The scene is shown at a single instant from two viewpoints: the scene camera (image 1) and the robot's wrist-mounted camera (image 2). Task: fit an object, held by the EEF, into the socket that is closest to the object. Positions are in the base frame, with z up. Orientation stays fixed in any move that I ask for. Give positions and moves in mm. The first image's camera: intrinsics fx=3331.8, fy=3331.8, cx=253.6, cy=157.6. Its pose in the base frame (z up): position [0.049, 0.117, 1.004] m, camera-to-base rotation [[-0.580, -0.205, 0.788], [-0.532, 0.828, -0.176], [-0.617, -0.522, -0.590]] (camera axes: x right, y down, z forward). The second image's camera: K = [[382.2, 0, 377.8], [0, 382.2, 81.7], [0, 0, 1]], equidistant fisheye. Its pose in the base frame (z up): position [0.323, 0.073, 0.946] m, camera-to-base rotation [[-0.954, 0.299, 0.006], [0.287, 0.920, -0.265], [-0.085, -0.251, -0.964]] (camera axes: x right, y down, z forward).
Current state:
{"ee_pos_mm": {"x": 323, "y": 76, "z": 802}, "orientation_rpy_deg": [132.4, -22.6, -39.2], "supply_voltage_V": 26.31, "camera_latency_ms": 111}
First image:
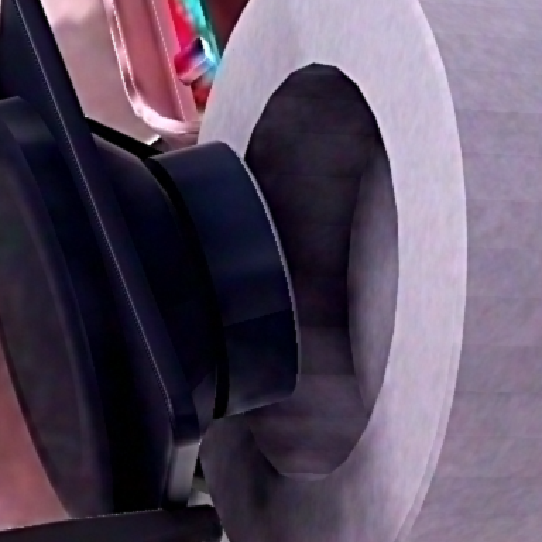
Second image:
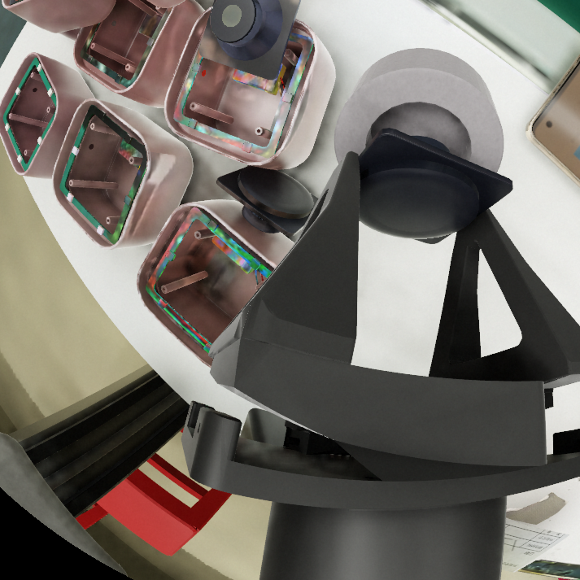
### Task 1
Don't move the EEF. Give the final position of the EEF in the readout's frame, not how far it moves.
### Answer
{"x": 323, "y": 76, "z": 802}
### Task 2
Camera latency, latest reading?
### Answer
111 ms
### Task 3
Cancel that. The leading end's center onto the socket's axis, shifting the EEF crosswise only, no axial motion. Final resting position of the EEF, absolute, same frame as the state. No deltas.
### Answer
{"x": 323, "y": 76, "z": 802}
